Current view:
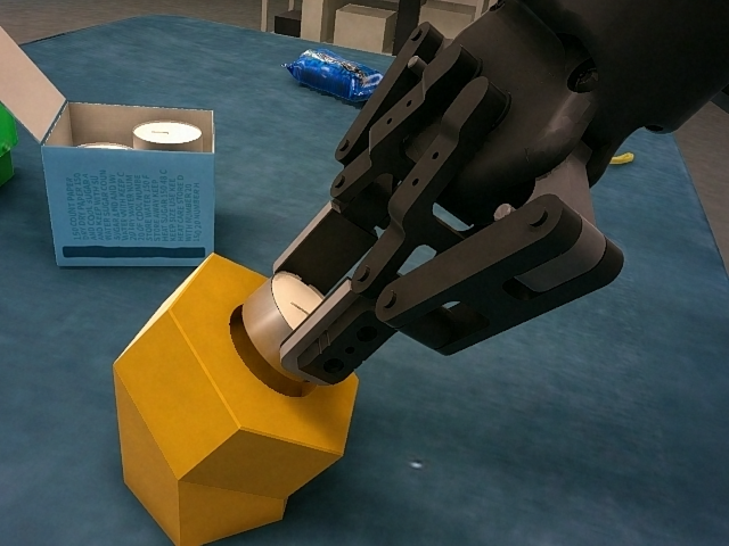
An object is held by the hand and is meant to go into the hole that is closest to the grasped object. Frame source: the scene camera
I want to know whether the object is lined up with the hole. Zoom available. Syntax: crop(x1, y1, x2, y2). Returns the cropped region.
crop(170, 220, 380, 430)
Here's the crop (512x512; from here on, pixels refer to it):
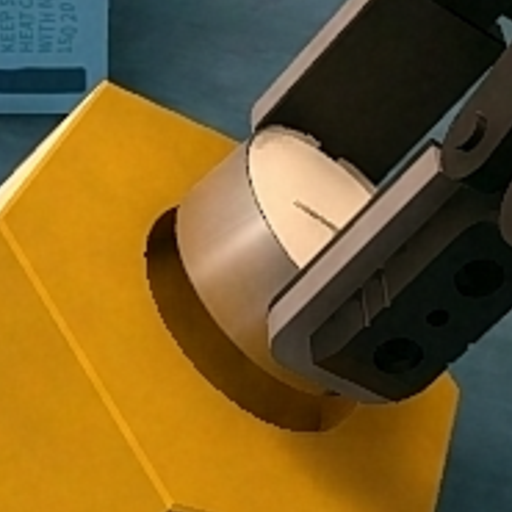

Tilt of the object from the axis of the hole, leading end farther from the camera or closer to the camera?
closer

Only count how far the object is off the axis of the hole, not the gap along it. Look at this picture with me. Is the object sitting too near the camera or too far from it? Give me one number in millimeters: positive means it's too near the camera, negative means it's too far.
-2.7 mm

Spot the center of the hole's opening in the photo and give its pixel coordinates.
(257, 313)

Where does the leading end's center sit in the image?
(272, 288)

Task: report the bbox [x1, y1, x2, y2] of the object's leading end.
[173, 185, 362, 398]

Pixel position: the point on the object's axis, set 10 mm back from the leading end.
(319, 249)

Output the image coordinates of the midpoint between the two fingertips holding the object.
(334, 232)

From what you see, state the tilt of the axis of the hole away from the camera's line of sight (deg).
57°

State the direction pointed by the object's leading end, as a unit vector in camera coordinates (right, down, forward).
[-0.73, 0.60, 0.33]

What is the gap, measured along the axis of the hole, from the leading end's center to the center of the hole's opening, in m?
0.0031 m

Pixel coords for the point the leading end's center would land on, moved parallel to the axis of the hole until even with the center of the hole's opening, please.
(258, 300)

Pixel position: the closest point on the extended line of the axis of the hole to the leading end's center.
(271, 302)
